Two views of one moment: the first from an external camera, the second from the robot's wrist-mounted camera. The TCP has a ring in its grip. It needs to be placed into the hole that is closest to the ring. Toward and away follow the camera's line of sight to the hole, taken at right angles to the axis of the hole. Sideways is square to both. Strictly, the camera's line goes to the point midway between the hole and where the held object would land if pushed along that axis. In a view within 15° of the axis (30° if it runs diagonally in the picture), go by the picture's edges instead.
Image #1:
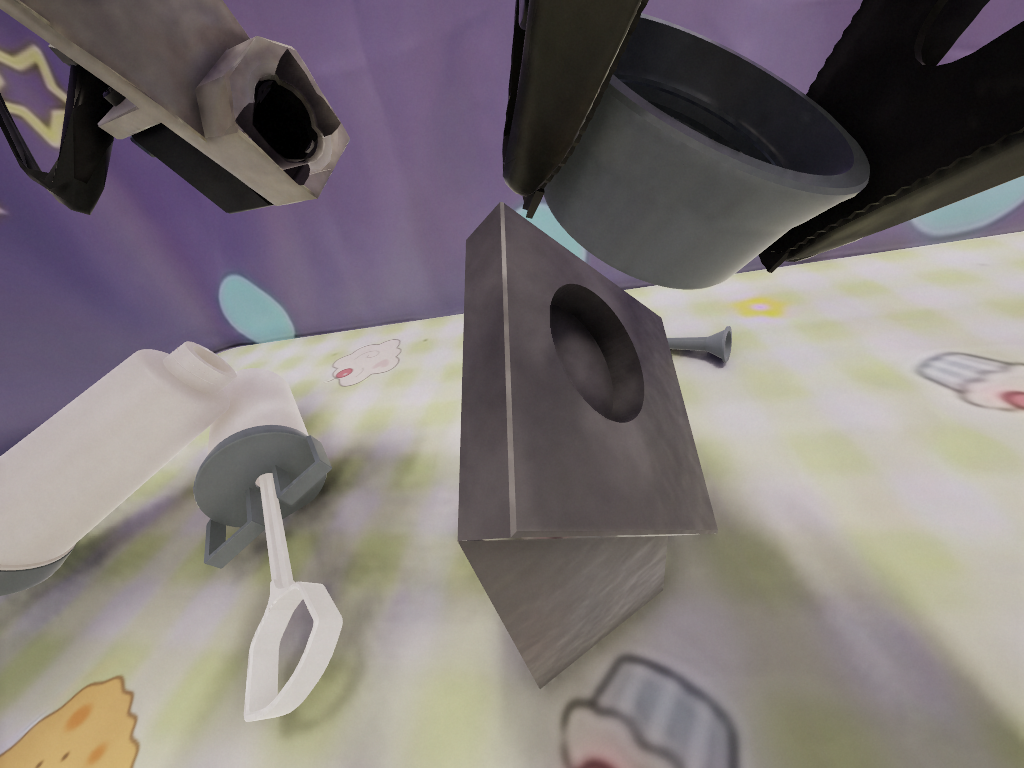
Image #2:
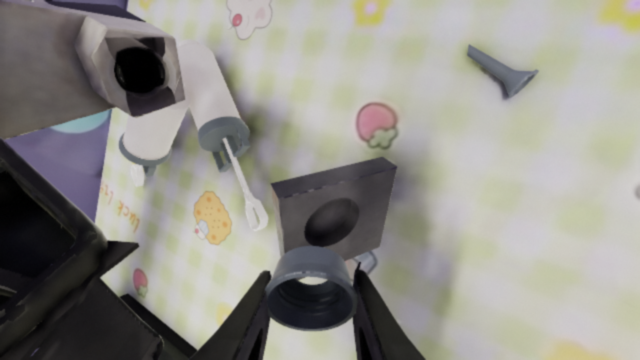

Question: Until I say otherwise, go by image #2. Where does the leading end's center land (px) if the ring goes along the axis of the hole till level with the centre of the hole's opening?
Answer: [292, 232]
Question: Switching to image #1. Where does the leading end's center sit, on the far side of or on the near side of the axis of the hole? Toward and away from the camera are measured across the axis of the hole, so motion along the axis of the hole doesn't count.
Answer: Near side
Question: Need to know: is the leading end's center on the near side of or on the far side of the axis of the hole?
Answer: Near side
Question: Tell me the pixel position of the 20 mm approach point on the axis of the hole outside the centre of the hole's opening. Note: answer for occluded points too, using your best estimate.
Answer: [688, 307]
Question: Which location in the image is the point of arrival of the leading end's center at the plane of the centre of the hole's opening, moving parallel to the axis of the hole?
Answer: [526, 298]
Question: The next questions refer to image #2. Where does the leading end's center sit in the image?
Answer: [312, 271]
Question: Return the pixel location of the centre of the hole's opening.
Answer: [333, 223]
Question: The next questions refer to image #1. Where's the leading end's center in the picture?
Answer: [640, 212]
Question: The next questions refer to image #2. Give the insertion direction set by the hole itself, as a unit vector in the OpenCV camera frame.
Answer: [-0.43, -0.50, 0.76]
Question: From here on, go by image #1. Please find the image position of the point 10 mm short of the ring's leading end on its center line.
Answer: [687, 137]
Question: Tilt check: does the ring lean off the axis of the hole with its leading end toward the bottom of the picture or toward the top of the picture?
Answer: Down
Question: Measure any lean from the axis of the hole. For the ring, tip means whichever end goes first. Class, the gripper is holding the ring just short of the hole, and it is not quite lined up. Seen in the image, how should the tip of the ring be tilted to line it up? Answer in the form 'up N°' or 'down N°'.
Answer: up 20°
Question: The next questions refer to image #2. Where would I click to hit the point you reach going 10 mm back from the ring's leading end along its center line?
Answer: [310, 292]
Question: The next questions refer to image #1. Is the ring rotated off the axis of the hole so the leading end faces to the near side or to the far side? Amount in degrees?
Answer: 18° to the far side
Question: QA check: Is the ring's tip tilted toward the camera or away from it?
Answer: The tip is tilted 18° away from the camera.
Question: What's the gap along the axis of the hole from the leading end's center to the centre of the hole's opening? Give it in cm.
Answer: 2.44 cm
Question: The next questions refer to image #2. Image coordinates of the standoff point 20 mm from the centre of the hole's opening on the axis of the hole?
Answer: [352, 250]
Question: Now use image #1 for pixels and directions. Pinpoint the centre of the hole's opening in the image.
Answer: [601, 350]
